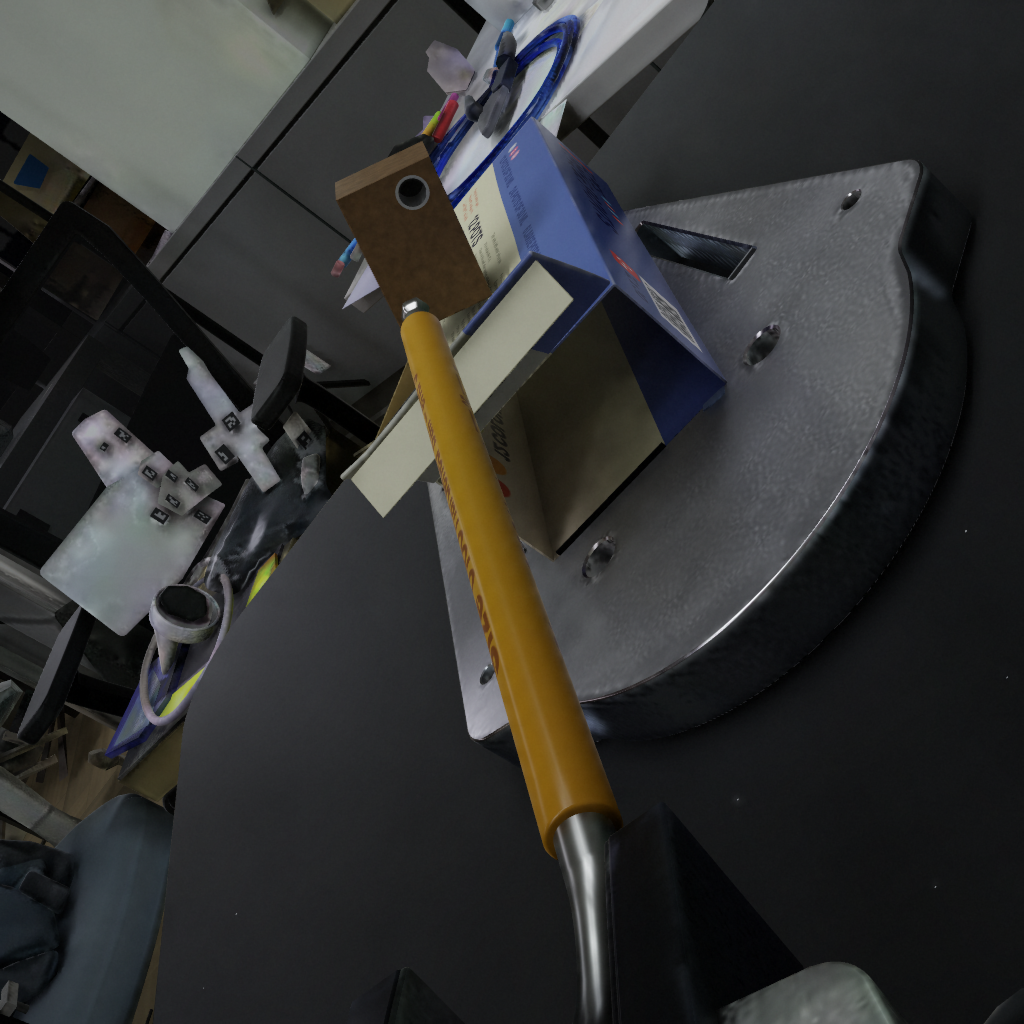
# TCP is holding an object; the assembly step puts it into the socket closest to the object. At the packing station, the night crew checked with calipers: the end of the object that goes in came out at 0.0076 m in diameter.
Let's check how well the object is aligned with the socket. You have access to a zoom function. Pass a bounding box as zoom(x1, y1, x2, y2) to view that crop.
zoom(210, 30, 530, 350)
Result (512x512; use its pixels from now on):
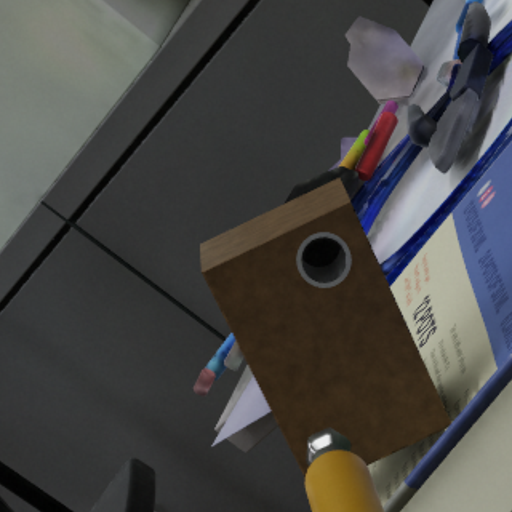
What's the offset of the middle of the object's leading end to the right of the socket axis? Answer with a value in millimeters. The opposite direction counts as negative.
-9.1
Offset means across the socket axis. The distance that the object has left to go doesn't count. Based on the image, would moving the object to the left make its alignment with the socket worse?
Yes
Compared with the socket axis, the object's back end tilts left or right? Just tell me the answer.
right
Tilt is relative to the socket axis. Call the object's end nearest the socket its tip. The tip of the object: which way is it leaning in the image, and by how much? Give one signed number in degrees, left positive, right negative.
2°
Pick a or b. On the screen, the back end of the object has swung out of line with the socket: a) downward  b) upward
a
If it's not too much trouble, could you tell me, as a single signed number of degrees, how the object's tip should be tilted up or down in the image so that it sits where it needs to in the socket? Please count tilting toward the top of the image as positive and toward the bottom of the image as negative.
-4°
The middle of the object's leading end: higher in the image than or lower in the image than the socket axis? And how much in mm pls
6.2 mm higher
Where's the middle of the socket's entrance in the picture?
(324, 260)
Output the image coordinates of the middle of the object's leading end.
(326, 446)
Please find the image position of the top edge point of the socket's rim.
(323, 237)
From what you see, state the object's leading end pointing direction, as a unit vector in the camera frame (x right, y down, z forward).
[-0.18, -0.49, 0.85]
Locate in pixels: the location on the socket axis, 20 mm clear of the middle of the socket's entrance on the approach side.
(331, 282)
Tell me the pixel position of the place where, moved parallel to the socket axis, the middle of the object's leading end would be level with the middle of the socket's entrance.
(273, 228)
